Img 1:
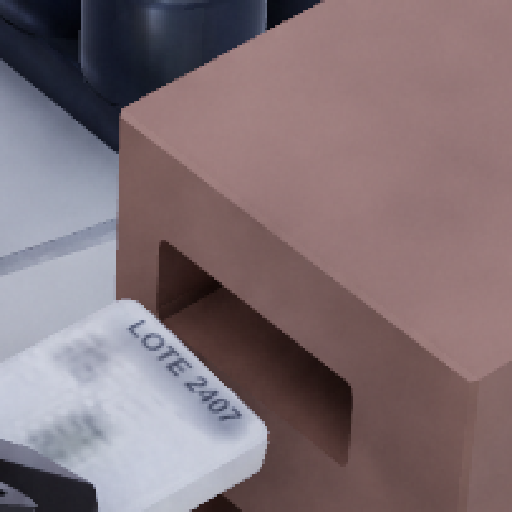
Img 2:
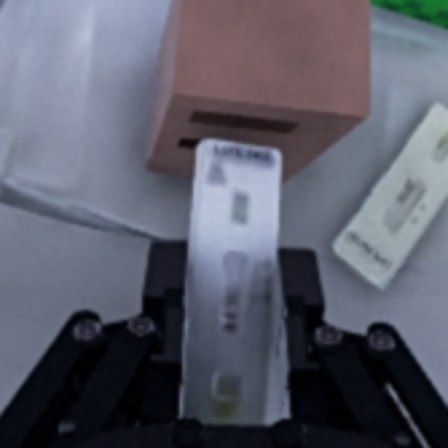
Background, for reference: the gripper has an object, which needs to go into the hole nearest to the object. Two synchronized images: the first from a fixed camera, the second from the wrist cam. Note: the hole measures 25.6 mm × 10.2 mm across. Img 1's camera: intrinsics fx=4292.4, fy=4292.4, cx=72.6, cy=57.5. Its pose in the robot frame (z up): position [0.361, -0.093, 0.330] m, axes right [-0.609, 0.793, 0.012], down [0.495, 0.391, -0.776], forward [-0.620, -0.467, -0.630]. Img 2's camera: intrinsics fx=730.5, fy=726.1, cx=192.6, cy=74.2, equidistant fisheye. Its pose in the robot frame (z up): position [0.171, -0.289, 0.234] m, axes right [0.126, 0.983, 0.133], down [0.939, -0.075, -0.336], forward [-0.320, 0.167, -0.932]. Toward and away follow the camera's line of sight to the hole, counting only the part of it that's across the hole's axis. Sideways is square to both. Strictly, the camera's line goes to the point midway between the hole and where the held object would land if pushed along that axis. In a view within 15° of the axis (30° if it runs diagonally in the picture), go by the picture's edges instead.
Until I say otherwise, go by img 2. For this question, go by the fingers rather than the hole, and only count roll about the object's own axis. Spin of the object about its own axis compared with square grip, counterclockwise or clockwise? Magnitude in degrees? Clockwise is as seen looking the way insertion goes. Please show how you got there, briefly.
Across its leading end, its midline runs from (199, 139) to (278, 151)
Square in the fingers, that would run from (198, 142) to (281, 148)
So it's rolled about 15° clockwise
=> 15° clockwise

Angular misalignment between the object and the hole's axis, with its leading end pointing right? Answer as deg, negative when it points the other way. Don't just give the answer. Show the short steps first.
Leading end at (240, 145)
50 mm back along its center line: (225, 356)
If it were straight, that would be at (223, 356)
The difference has a component of 2.0 px right
At about 4.48 px/mm, that's 2.0 / 4.48 = 0.4 mm
Its rear end leans asin(0.4 / 50) = 0° that way
=> 0

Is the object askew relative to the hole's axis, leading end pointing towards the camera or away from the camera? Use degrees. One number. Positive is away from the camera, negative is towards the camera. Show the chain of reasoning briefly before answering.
If it were straight, the object would be seen about 75° from end-on
It's seen about 73° from end-on
Its rear end leans 75 - 73 = 2° towards the camera, so its leading end points away from the camera
=> +2

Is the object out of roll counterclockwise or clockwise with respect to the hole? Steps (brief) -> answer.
Across its leading end, its midline runs from (199, 139) to (278, 151)
Matched to the hole, that would run from (198, 140) to (280, 150)
So it's rolled about 8° clockwise
=> clockwise
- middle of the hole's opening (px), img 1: (252, 351)
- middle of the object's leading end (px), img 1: (200, 378)
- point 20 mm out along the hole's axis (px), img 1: (81, 451)
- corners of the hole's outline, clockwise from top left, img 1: (159, 235), (353, 386), (347, 470), (156, 318)
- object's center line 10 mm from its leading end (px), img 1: (114, 425)
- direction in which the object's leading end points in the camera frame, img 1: [0.76, -0.37, 0.53]
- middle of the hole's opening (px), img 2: (243, 122)
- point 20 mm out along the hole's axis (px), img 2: (237, 203)
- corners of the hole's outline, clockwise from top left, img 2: (193, 109), (300, 122), (289, 133), (187, 121)
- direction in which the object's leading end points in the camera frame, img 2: [0.08, -0.92, 0.38]
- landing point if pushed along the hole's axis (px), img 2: (241, 122)
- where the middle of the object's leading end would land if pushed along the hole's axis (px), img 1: (249, 349)
